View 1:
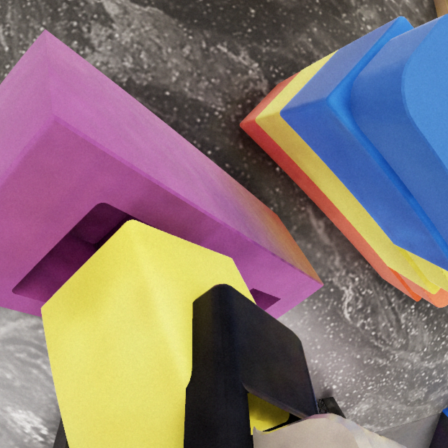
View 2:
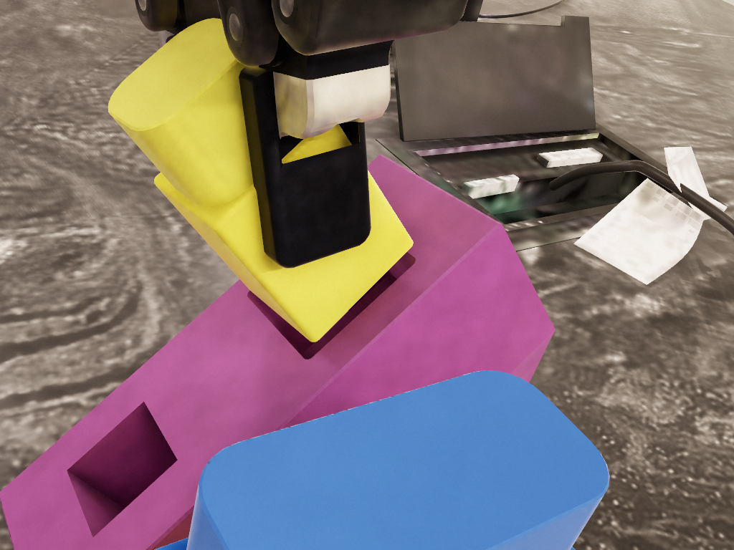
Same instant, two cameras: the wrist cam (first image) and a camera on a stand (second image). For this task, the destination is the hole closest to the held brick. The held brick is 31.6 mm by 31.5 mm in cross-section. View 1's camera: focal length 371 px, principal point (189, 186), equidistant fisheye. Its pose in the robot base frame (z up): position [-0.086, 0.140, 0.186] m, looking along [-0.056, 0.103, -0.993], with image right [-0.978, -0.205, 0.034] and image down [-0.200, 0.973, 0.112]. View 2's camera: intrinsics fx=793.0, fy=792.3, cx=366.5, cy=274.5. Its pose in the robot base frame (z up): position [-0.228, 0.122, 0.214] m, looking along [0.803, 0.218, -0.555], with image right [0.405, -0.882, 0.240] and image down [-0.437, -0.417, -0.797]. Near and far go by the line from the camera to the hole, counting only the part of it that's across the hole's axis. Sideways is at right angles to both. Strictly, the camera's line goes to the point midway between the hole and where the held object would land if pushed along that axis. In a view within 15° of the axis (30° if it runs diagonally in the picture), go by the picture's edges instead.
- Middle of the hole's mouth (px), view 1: (108, 272)
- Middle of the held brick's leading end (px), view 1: (138, 285)
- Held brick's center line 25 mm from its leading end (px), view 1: (177, 394)
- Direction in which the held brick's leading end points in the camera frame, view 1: [-0.35, -0.66, 0.66]
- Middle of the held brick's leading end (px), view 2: (327, 266)
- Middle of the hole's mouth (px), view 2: (327, 278)
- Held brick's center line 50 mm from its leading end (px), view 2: (202, 102)
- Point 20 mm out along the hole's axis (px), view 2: (285, 224)
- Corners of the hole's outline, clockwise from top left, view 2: (245, 294), (344, 206), (418, 259), (307, 362)
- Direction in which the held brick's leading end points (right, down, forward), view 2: [0.45, 0.62, 0.65]
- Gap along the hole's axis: 8.9 mm
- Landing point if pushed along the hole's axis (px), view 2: (345, 289)
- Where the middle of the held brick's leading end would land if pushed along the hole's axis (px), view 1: (128, 253)

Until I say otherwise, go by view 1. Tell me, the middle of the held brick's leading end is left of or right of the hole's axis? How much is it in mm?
Right, 5.7 mm

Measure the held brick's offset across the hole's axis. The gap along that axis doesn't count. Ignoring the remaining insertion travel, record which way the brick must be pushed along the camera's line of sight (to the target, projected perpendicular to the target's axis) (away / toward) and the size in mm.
Away, 5.5 mm

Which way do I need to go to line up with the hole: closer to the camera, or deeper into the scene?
Deeper into the scene.

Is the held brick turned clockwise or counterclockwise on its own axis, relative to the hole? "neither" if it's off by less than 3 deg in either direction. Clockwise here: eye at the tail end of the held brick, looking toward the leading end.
Counterclockwise

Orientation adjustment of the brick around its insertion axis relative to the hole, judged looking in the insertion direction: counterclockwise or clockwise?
clockwise

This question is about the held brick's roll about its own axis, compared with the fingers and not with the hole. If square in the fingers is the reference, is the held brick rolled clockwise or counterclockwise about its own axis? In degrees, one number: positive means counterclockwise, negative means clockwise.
0
